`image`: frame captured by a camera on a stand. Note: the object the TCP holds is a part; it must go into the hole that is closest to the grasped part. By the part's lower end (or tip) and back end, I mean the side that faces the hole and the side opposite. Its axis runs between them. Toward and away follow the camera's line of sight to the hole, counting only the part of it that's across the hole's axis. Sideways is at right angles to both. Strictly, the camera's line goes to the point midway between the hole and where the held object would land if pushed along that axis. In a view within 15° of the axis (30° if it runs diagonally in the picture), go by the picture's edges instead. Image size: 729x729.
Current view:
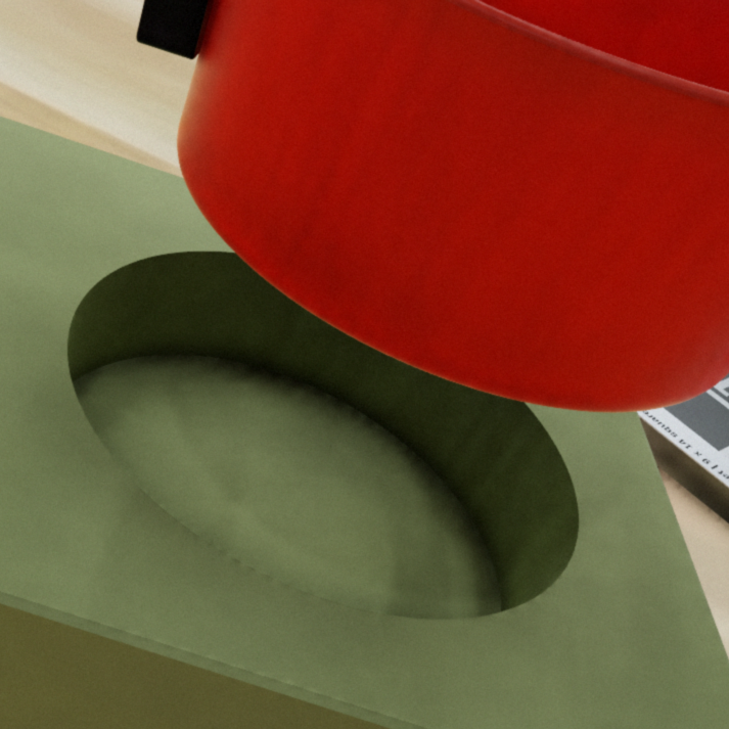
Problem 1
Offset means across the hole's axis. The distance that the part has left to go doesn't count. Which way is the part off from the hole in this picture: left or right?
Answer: right

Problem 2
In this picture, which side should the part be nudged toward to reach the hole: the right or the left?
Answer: It should be nudged toward the left.

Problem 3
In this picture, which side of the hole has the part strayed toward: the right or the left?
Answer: It has strayed toward the right.

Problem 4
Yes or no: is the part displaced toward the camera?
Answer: No
